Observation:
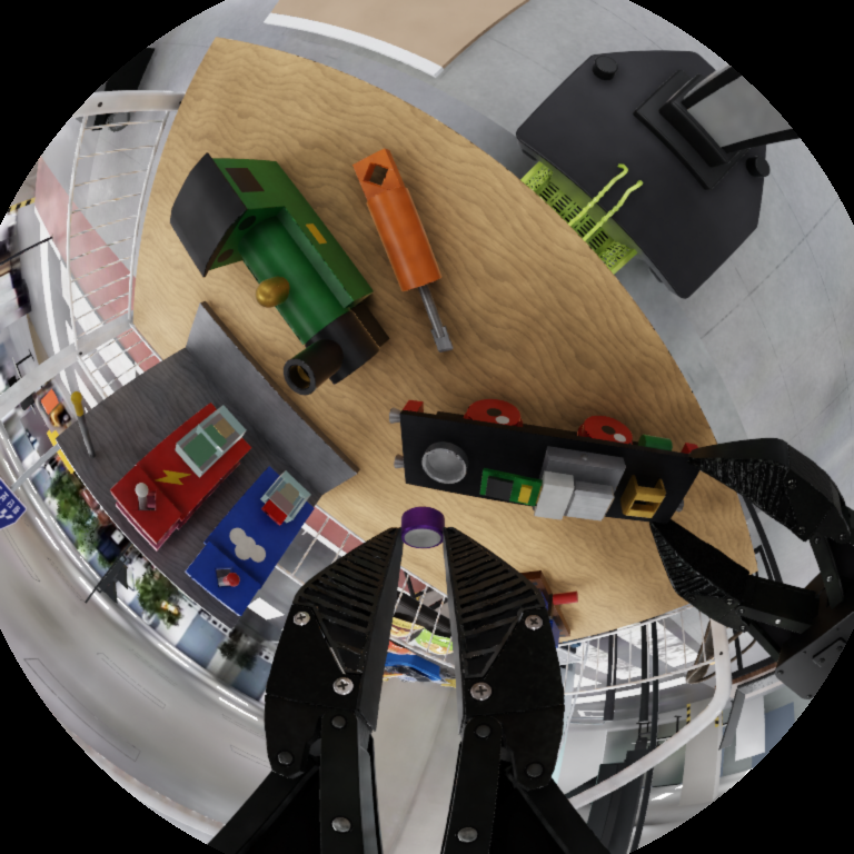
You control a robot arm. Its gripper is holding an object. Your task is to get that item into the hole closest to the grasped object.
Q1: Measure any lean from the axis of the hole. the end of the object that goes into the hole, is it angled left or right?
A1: left
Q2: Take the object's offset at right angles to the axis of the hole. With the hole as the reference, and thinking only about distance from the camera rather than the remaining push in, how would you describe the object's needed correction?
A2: Further from the camera
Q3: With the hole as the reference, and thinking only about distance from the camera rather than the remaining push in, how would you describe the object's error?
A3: Closer to the camera than the target
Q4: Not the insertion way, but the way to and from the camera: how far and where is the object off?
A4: 2.0 mm too close to the camera
